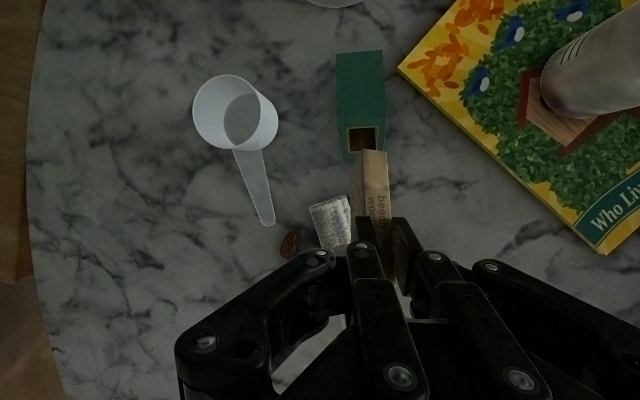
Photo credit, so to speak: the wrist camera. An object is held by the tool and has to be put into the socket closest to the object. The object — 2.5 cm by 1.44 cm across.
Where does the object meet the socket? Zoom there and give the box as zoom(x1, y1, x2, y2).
zoom(300, 100, 450, 250)
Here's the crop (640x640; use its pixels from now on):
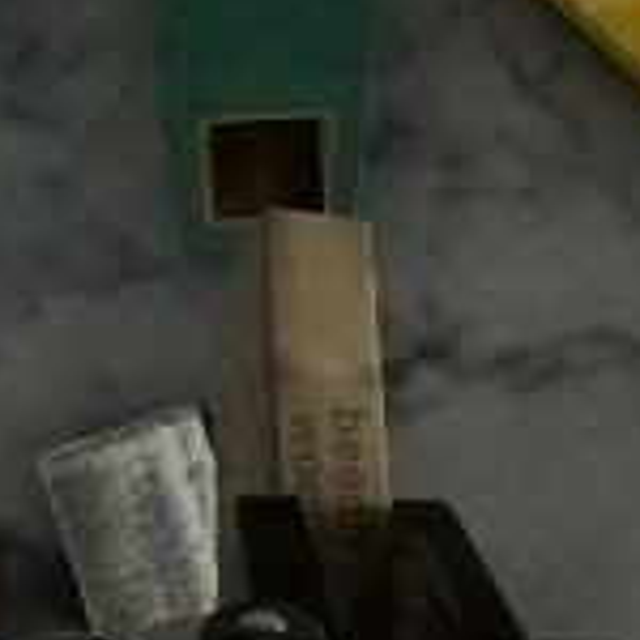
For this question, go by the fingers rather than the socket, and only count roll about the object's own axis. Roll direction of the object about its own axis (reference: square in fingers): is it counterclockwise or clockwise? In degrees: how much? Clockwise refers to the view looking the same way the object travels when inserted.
10° clockwise
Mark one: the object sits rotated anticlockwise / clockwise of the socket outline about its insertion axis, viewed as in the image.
clockwise
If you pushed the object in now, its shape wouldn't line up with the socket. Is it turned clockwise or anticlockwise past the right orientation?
It's turned clockwise past it.
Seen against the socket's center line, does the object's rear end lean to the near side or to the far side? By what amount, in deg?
5° to the near side
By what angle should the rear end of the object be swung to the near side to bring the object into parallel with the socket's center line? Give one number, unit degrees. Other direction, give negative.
-5
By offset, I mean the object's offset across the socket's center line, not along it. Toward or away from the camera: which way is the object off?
Toward the camera
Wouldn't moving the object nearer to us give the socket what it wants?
No
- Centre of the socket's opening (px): [266, 171]
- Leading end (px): [286, 260]
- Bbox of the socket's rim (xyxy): [201, 115, 328, 220]
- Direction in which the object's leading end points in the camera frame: [0.02, -0.91, 0.42]
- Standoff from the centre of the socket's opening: 16.3 mm
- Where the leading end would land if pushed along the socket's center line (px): [281, 155]
